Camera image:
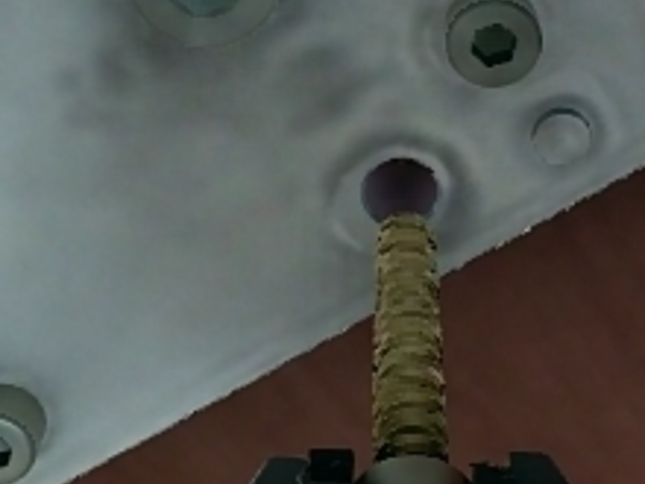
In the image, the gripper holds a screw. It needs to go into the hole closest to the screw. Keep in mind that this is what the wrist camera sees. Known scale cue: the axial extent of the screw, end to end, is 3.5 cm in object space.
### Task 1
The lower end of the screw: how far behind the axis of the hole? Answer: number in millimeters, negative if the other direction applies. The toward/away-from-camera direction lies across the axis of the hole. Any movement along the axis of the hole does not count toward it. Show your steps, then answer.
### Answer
Leading end at (405, 231), hole at (400, 193)
Gap along the axis ≈ 12.3 mm
Pushed straight in, it lands at (406, 160)
Its miss has a component of 32.7 px toward the viewer
Scale that way ≈ 10.13 px/mm
Offset = 32.7 / 10.13 = 3.2 mm
So: -3.2

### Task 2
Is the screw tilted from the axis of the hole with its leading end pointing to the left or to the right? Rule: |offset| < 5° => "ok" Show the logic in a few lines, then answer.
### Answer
Leading end at (405, 231)
20 mm back along its center line: (409, 397)
If it were straight, that would be at (403, 381)
The difference has a component of 6.7 px to the right
At about 14.68 px/mm, that's 6.7 / 14.68 = 0.5 mm
Its back end leans asin(0.5 / 20) = 1° that way, so its leading end points to the left
So: ok

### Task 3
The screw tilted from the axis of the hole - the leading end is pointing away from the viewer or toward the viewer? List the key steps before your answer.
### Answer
If it were straight, the screw would be seen about 30° from end-on
It's seen about 34° from end-on
Its back end leans 34 - 30 = 4° away from the viewer, so its leading end points toward the viewer
So: toward

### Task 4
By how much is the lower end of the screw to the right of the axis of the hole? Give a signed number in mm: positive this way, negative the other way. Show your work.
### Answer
Leading end at (405, 231), hole at (400, 193)
Gap along the axis ≈ 12.3 mm
Pushed straight in, it lands at (406, 160)
Its miss has a component of 5.2 px to the right
Scale that way ≈ 11.29 px/mm
Offset = 5.2 / 11.29 = 0.5 mm
So: 0.5

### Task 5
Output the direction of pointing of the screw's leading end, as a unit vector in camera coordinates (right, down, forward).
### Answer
[-0.03, -0.38, 0.93]

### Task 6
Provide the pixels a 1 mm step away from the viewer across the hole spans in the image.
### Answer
10.1

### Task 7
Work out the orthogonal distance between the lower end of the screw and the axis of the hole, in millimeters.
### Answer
3.3 mm
